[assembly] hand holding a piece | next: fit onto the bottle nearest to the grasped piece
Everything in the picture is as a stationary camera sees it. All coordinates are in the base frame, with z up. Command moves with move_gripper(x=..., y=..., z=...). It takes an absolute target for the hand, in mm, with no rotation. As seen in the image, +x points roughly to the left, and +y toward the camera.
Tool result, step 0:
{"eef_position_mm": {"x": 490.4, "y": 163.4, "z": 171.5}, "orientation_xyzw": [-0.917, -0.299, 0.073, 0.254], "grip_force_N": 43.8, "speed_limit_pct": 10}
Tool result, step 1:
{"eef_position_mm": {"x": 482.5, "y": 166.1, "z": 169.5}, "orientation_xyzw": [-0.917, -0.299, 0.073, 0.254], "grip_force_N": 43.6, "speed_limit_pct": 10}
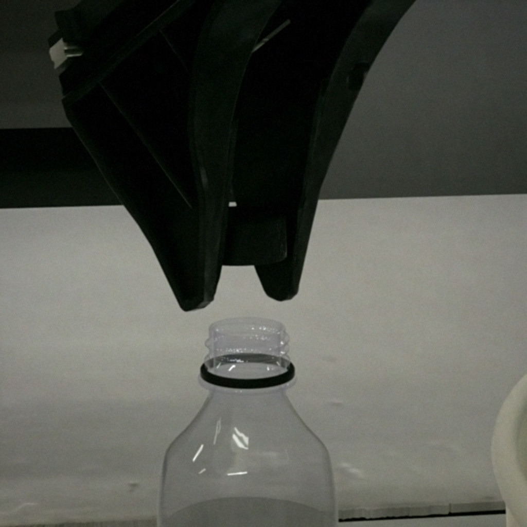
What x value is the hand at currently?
482.5

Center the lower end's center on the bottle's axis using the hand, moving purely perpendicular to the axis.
move_gripper(x=480.4, y=169.4, z=169.5)

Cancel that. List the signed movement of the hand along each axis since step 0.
{"x": -7.9, "y": 2.7, "z": -2.0}

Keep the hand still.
move_gripper(x=482.5, y=166.1, z=169.5)
